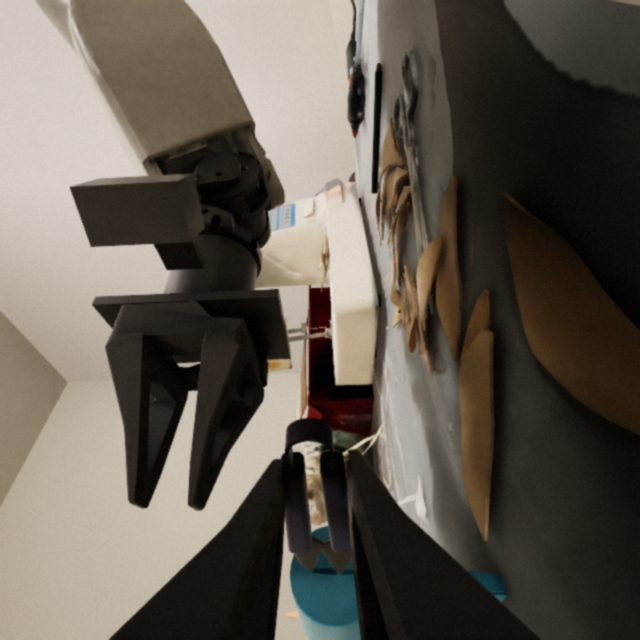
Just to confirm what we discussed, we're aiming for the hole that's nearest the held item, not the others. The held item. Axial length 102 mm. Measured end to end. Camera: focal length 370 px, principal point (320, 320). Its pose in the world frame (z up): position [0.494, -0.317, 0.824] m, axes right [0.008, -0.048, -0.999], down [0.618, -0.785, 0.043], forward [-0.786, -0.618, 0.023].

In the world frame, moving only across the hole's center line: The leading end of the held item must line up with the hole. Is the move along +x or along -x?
-x
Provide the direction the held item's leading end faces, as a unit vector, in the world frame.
[-0.01, -1.00, 0.00]
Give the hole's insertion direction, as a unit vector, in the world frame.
[0.00, -1.00, 0.00]
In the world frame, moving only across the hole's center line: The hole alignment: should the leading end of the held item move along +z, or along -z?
-z
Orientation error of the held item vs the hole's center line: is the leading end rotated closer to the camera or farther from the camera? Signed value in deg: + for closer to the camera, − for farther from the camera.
0
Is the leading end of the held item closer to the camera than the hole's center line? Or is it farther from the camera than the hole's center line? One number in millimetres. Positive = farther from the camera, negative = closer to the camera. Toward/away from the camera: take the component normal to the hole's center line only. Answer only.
-5.0
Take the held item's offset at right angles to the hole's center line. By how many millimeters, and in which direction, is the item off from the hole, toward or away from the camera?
5.0 mm toward the camera
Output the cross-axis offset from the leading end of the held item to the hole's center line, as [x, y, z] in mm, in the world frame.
[-5.3, 0.0, -3.3]
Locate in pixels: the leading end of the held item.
(325, 573)
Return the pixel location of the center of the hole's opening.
(333, 571)
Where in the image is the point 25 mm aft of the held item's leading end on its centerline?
(322, 550)
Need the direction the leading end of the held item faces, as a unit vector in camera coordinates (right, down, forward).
[0.05, 0.78, 0.62]
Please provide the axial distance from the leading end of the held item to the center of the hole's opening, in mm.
14.4
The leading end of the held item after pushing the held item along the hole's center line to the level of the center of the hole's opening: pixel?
(326, 585)
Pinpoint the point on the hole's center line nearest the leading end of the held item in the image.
(332, 559)
